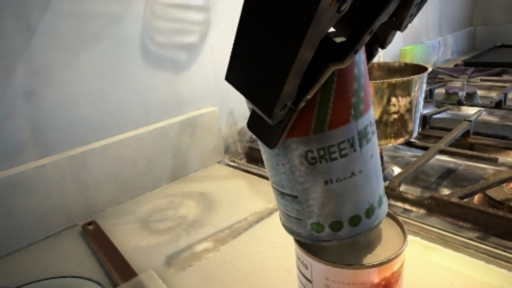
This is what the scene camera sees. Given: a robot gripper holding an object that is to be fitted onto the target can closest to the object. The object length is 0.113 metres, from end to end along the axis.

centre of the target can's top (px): (347, 227)
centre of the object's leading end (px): (331, 207)
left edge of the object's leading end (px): (280, 212)
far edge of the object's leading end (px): (331, 178)
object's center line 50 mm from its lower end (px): (318, 145)
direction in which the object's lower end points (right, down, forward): [0.27, 0.88, 0.40]
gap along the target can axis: 8 mm
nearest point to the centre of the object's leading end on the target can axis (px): (347, 217)
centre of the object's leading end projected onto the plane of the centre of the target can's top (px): (332, 217)

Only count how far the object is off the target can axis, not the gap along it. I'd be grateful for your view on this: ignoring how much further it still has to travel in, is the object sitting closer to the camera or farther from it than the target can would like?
farther

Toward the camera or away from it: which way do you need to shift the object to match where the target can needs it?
Toward

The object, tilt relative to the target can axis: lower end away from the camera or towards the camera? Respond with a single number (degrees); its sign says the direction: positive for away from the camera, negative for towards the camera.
+5.9

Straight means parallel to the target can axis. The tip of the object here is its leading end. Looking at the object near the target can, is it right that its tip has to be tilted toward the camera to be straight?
Yes

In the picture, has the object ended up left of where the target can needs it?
Yes
